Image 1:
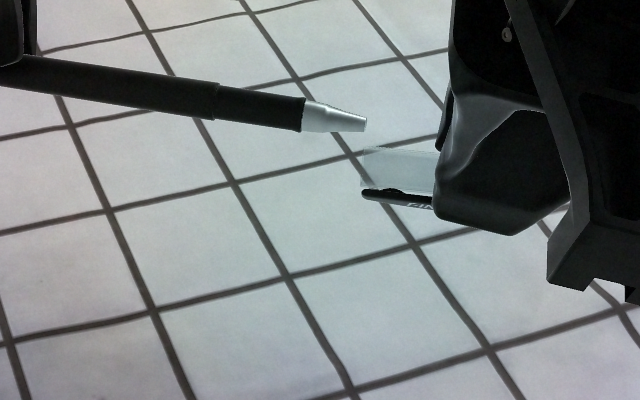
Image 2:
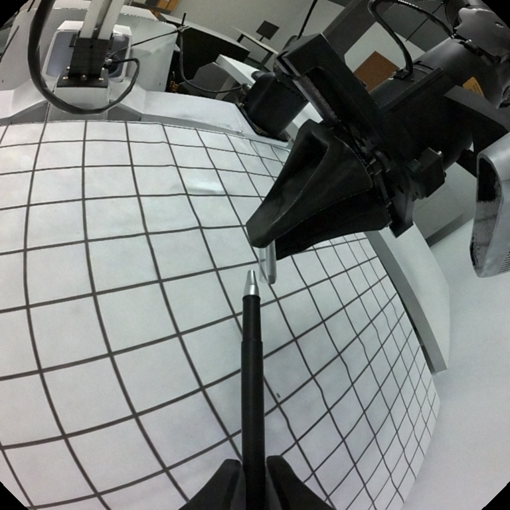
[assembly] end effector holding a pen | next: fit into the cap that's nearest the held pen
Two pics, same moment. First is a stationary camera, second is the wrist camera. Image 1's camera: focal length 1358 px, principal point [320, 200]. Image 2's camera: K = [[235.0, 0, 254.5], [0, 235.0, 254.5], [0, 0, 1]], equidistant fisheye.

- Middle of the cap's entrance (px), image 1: [362, 166]
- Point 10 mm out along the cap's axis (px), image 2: [269, 296]

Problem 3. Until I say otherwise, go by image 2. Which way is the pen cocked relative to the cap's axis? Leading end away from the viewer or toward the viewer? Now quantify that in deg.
Away, 3°
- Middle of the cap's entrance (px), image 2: [268, 279]
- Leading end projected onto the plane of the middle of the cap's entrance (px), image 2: [251, 270]
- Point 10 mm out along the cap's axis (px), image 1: [319, 162]
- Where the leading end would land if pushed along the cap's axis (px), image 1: [368, 125]
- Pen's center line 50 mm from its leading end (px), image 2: [252, 373]
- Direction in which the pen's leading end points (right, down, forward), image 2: [-0.02, -0.78, 0.62]

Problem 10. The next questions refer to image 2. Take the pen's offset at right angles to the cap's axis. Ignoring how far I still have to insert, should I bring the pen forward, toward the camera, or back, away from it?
I should bring it back.

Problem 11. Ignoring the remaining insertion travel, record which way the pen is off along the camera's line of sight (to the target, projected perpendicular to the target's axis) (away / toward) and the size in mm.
Toward, 9.7 mm
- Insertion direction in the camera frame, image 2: [-0.01, -0.82, 0.58]
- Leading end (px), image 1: [366, 124]
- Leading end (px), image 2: [251, 271]
